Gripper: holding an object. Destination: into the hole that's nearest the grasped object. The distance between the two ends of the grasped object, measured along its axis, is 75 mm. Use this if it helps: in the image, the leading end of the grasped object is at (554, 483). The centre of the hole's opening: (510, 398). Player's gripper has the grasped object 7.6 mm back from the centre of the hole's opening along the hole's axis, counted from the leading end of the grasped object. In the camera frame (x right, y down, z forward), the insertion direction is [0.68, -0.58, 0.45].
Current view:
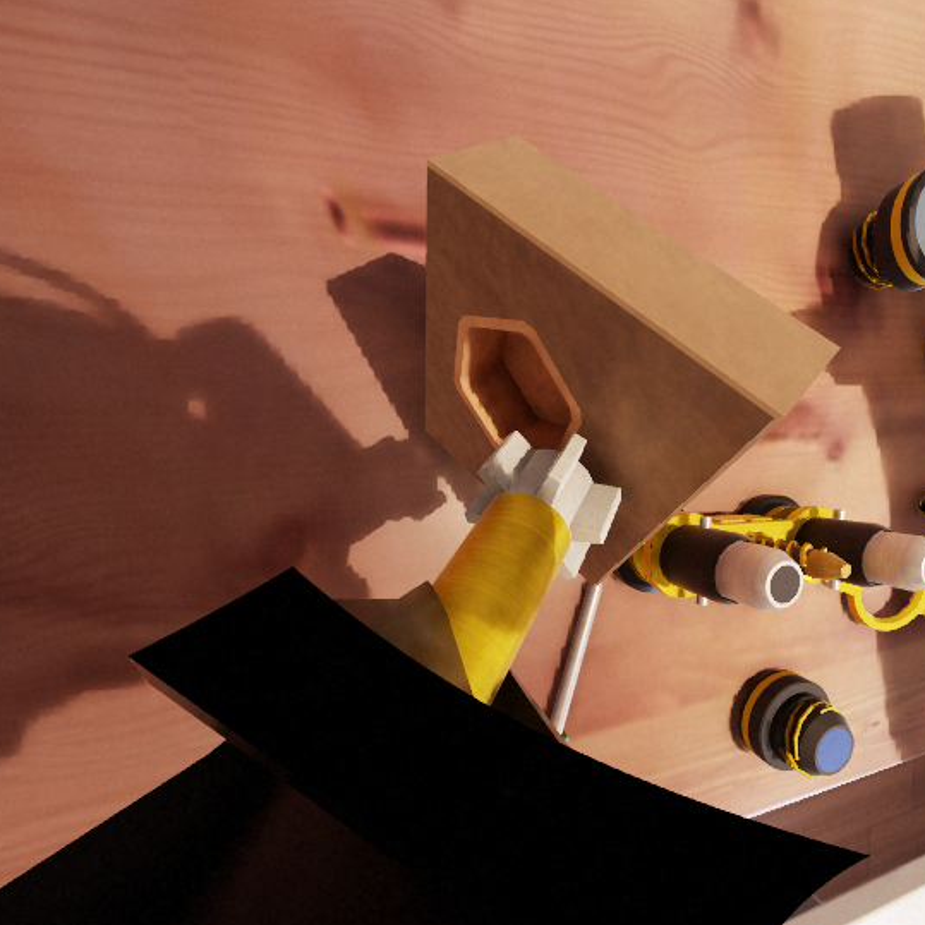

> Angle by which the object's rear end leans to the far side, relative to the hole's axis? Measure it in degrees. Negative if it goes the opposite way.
-17

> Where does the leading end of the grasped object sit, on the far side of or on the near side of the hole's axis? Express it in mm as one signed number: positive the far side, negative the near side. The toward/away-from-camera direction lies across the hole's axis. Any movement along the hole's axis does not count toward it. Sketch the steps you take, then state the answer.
Leading end at (554, 483), hole at (510, 398)
Gap along the axis ≈ 7.6 mm
Pushed straight in, it lands at (573, 467)
Its miss has a component of 9.3 px to the near side
Scale that way ≈ 2.31 px/mm
Offset = 9.3 / 2.31 = 4.0 mm
Answer: -4.0

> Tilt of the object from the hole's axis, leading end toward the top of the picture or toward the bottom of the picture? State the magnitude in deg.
up, 10 degrees

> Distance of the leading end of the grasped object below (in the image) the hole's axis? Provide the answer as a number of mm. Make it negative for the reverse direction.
+24.3

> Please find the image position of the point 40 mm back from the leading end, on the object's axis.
(482, 604)

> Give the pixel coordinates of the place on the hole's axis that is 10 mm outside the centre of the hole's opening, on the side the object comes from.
(483, 416)

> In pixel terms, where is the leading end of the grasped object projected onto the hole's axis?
(490, 412)
